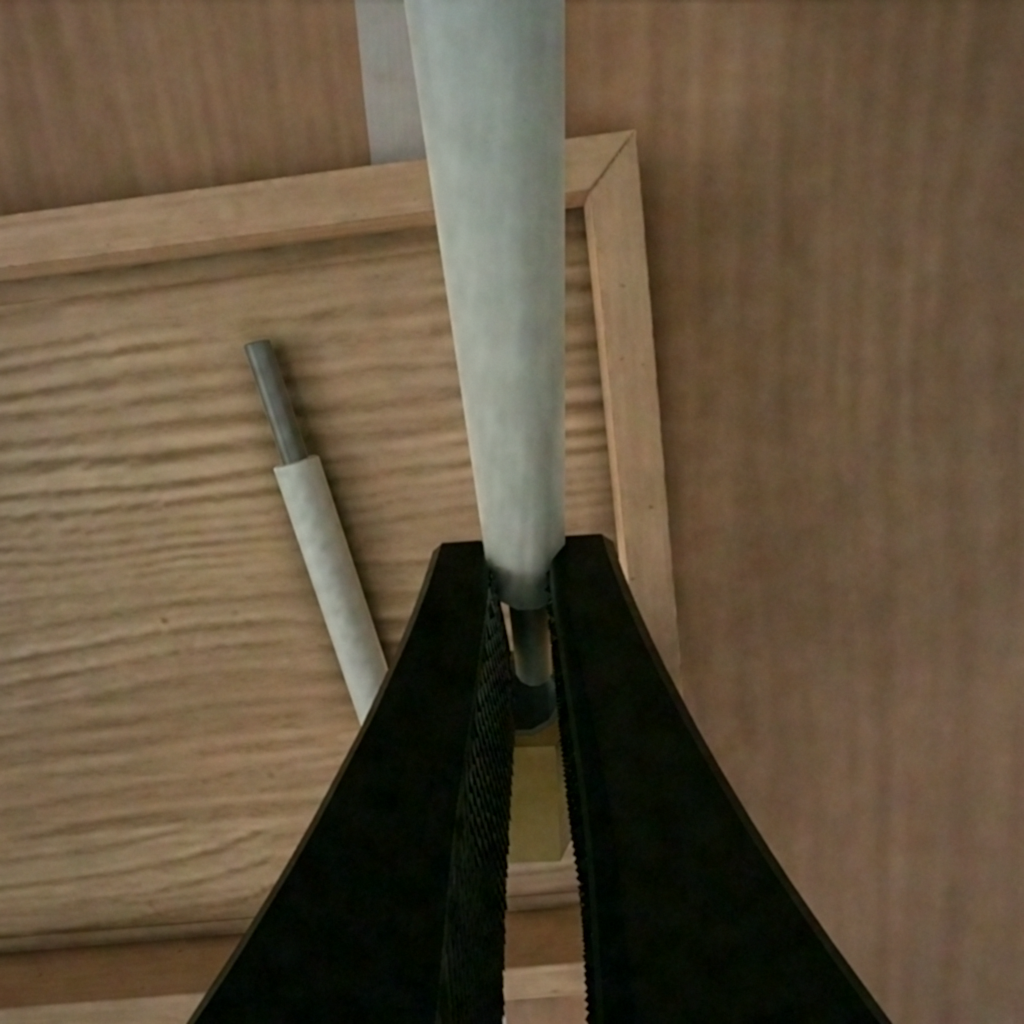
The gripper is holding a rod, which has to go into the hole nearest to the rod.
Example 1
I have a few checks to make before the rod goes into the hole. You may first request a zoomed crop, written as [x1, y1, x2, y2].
[360, 520, 650, 810]
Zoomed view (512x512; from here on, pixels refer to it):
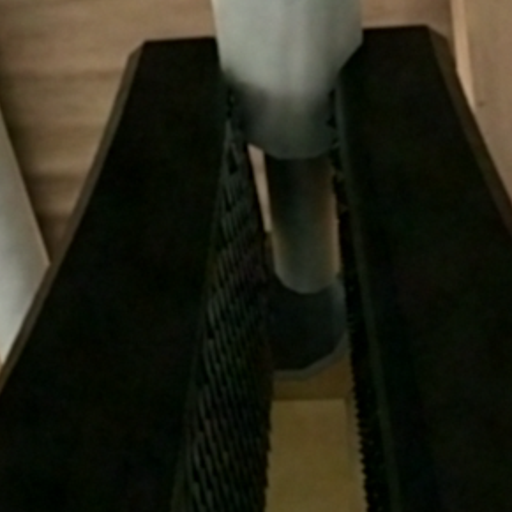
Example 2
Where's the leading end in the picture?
[307, 265]
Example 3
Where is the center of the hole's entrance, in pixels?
[284, 311]
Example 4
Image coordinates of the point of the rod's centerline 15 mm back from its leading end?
[299, 162]
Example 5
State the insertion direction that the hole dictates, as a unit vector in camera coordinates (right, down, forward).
[0.06, 0.69, 0.72]
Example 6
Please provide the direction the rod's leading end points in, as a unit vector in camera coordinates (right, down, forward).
[0.06, 0.61, 0.79]
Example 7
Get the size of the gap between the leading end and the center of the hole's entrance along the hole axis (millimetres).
6.0 mm
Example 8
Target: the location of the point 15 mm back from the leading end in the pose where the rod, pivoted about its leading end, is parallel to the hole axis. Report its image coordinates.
[297, 142]
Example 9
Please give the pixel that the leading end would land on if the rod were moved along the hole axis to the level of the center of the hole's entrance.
[310, 307]
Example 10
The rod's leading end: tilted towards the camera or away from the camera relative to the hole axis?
Away
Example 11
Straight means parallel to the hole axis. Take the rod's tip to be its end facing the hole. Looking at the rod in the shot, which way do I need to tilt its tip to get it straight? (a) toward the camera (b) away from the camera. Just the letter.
a
